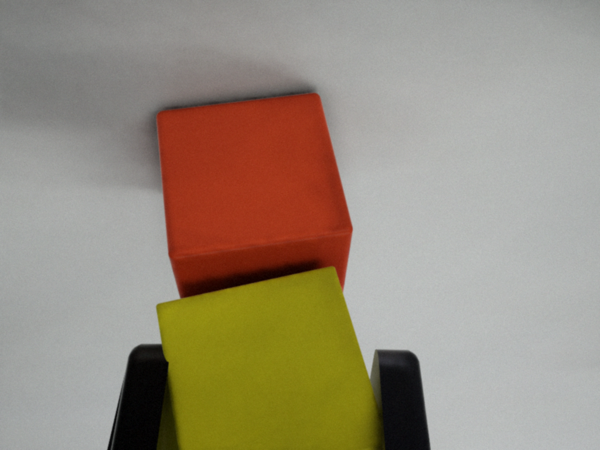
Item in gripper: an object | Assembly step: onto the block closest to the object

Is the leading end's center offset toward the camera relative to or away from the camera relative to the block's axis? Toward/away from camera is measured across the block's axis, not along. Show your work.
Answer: Leading end at [250, 321], block at [265, 286]
Gap along the axis ≈ 3.6 mm
Pushed straight on, it lands at [247, 303]
Its miss has a component of 13.0 px away from the camera
Scale that way ≈ 2.5 px/mm
Offset = 13.0 / 2.5 = 5.2 mm
Answer: Away
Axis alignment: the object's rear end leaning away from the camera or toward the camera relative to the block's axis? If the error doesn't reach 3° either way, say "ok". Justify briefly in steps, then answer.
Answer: Leading end at [250, 321]
20 mm back along its center line: [276, 431]
If it were straight, that would be at [268, 432]
The difference has a component of 0.3 px away from the camera
At about 1.71 px/mm, that's 0.3 / 1.71 = 0.2 mm
Its rear end leans asin(0.2 / 20) = 1° that way, so its leading end points toward the camera
Answer: ok
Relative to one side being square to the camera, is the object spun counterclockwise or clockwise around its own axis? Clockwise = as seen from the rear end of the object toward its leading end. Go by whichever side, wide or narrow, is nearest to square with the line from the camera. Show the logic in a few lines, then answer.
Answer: Across its leading end, its midline runs from [168, 339] to [330, 303]
Square to the camera, that would run from [169, 341] to [330, 302]
So it's rolled about 3° clockwise
Answer: Clockwise
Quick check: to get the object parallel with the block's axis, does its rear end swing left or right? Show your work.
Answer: Leading end at [250, 321]
20 mm back along its center line: [276, 431]
If it were straight, that would be at [268, 432]
The difference has a component of 7.3 px right
At about 6.15 px/mm, that's 7.3 / 6.15 = 1.2 mm
Its rear end leans asin(1.2 / 20) = 3° that way, so its leading end points left
Answer: Left
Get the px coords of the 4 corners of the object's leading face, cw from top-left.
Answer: [154, 302], [334, 264], [326, 336], [179, 370]
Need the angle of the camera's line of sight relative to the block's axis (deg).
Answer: 63
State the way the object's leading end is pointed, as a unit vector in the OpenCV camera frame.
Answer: [-0.24, -0.83, 0.50]
